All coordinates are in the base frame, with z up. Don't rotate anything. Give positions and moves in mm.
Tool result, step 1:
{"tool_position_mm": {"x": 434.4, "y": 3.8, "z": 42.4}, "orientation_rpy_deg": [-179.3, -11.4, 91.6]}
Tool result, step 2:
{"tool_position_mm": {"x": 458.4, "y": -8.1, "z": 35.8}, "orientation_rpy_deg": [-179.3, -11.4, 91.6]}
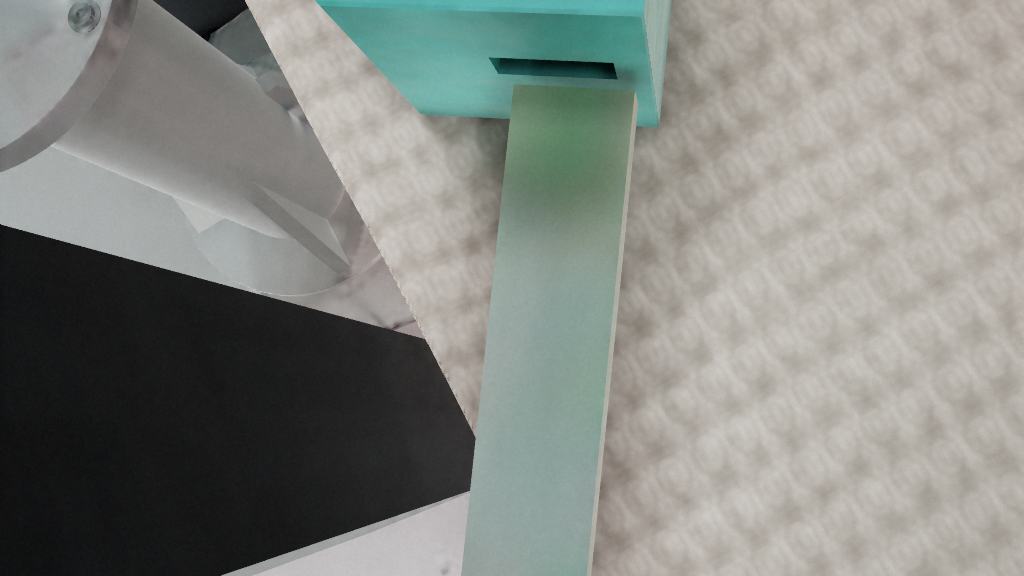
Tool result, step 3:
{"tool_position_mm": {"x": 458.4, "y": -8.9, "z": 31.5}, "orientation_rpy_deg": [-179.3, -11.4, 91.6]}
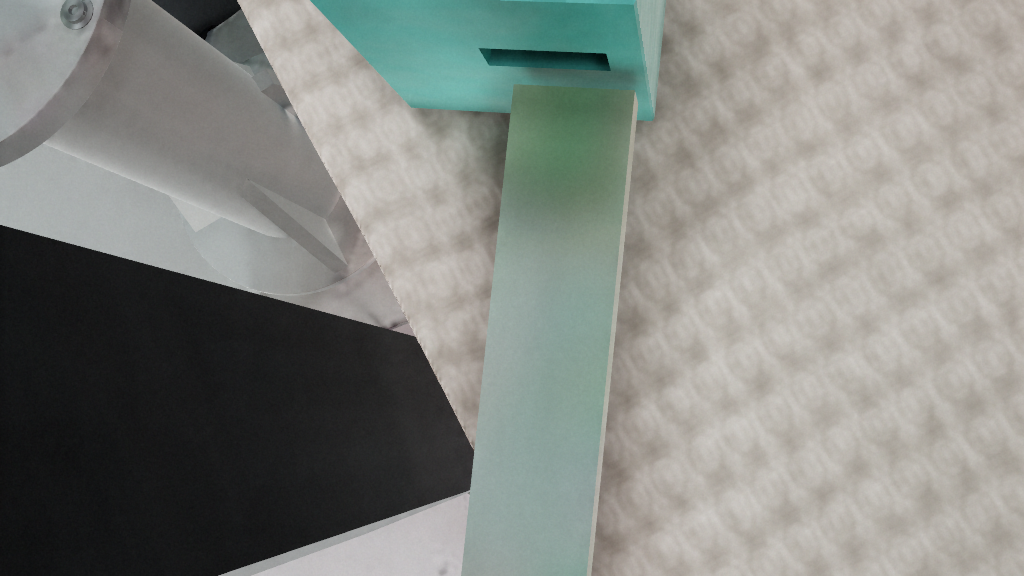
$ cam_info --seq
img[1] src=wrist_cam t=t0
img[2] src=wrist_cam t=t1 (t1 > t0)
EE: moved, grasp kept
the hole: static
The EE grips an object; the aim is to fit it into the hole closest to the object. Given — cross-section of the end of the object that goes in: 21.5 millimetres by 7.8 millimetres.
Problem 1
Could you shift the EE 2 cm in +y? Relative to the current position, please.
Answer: {"x": 0.0, "y": 20.0, "z": 0.0}
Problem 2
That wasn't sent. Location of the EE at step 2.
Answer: {"x": 458.4, "y": -8.1, "z": 35.8}
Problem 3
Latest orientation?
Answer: [-179.3, -11.4, 91.6]
